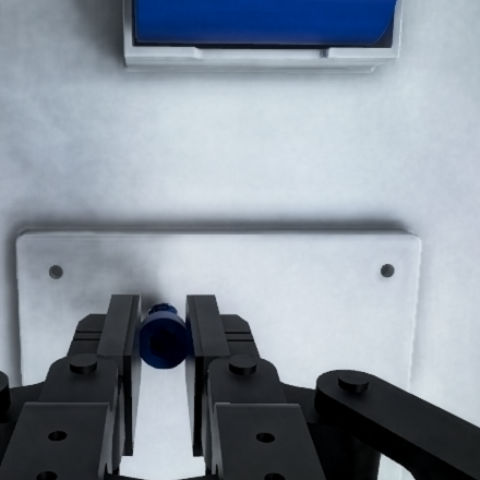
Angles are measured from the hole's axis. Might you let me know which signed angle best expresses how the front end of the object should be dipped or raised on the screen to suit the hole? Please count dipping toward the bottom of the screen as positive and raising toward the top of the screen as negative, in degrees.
-2°

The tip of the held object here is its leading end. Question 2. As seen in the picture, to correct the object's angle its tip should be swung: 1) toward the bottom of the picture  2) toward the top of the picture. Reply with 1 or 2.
2
